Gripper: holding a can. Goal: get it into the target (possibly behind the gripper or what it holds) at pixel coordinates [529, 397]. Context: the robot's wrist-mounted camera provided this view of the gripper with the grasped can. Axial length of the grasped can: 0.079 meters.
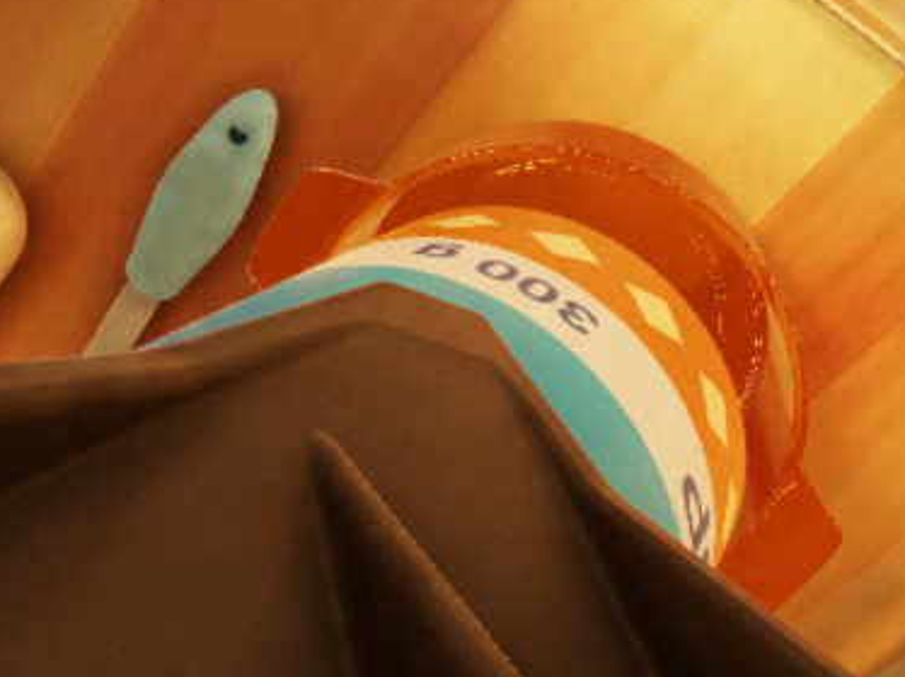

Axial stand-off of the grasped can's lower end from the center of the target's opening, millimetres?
24.5 mm
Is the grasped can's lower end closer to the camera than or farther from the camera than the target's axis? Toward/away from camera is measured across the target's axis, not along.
Closer
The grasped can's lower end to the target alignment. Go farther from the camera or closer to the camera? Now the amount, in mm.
5.7 mm farther
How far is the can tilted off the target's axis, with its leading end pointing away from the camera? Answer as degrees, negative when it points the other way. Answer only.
0.4
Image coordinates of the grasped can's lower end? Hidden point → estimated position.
(504, 428)
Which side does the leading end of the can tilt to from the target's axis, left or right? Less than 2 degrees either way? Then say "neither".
Right
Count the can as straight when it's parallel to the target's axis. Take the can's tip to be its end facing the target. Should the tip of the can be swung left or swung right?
It should be swung left.
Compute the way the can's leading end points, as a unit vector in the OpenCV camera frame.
[0.50, -0.22, 0.84]
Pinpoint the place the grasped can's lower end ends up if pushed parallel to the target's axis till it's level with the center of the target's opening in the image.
(526, 363)
